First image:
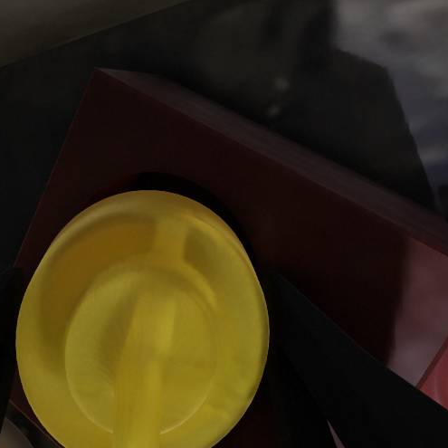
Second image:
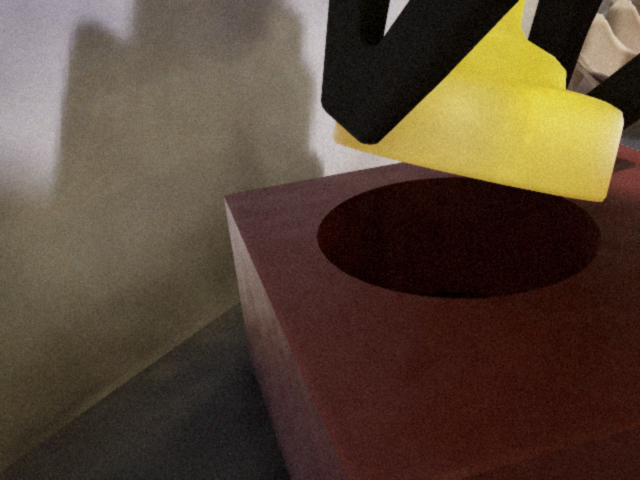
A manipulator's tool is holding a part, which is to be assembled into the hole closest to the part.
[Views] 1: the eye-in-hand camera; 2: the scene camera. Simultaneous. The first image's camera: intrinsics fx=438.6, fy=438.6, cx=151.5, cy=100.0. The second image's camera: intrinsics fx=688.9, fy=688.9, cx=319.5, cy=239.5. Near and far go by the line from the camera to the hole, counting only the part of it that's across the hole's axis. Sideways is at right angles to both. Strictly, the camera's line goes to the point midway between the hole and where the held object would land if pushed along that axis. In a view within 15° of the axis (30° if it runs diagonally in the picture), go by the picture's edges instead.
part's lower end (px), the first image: (144, 304)
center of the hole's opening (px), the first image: (154, 280)
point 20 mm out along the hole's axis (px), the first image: (120, 315)
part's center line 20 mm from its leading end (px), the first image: (141, 354)
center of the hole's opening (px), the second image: (453, 226)
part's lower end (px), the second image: (462, 169)
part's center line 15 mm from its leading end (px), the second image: (480, 94)
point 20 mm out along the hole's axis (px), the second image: (452, 133)
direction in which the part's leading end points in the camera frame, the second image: [-0.20, 0.96, 0.18]
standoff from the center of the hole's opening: 12 mm
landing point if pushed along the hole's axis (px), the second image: (462, 223)
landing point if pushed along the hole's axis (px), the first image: (162, 284)

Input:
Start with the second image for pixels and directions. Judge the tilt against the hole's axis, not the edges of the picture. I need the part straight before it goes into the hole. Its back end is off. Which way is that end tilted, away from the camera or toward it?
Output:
Away from the camera.

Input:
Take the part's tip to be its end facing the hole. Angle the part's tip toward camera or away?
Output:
away

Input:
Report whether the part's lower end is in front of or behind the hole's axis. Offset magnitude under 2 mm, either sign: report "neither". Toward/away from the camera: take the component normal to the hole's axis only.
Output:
neither
